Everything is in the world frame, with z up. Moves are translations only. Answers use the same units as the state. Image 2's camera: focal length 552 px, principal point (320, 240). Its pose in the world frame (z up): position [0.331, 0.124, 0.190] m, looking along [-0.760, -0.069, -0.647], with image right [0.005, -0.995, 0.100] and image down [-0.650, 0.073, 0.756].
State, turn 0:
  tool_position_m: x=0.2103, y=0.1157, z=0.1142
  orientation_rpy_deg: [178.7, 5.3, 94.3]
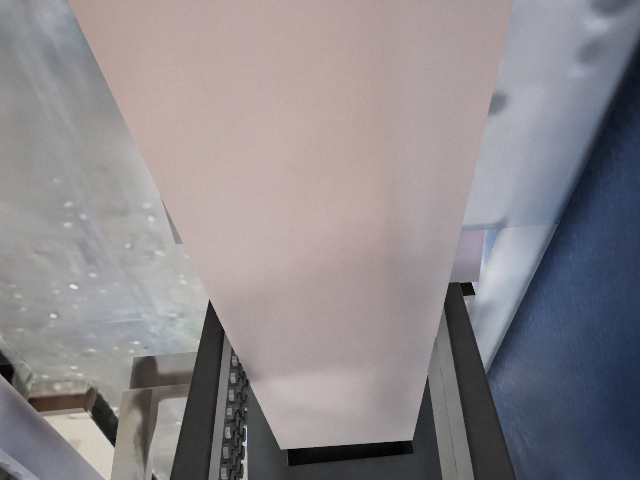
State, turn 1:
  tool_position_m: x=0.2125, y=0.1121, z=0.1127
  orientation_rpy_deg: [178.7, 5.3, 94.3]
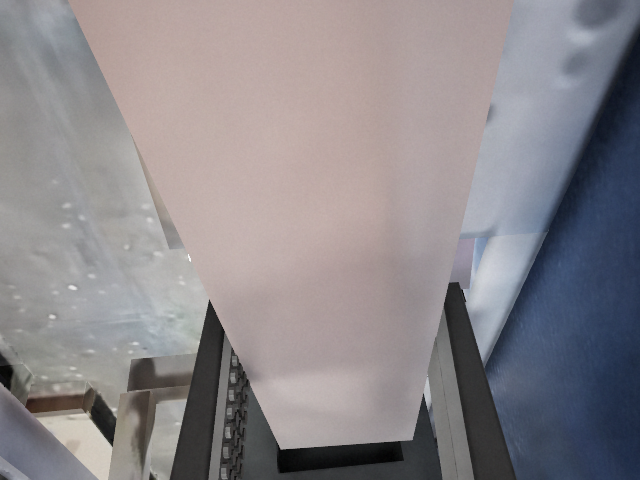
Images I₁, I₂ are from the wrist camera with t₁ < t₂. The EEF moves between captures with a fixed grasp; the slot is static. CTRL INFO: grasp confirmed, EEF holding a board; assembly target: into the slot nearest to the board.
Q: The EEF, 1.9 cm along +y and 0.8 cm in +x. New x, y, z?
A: x=0.2205, y=0.1311, z=0.1127
